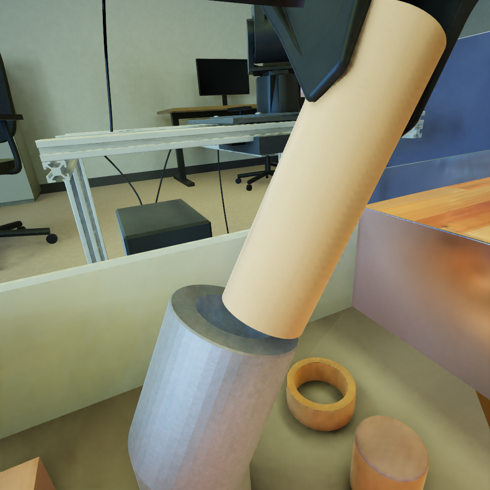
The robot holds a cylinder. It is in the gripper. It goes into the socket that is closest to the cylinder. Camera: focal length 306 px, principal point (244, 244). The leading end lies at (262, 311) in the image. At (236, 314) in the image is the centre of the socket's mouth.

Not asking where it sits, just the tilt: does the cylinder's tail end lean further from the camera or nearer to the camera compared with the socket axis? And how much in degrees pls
0°

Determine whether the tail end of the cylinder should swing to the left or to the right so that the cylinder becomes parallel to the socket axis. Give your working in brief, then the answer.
Leading end at (262, 311)
50 mm back along its center line: (326, 172)
If it were straight, that would be at (316, 168)
The difference has a component of 11.1 px to the right
At about 3.28 px/mm, that's 11.1 / 3.28 = 3.4 mm
Its tail end leans asin(3.4 / 50) = 4° that way, so its leading end points to the left
Answer: Left

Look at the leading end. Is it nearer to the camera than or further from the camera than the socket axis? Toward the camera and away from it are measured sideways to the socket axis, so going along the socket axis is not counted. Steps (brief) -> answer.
Leading end at (262, 311), socket at (236, 314)
Gap along the axis ≈ 6.6 mm
Pushed straight in, it lands at (255, 328)
Its miss has a component of 6.4 px nearer to the camera
Scale that way ≈ 1.2 px/mm
Offset = 6.4 / 1.2 = 5.3 mm
Answer: Nearer
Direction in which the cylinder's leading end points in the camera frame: [-0.38, 0.90, 0.21]
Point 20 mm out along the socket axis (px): (254, 263)
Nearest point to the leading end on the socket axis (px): (241, 298)
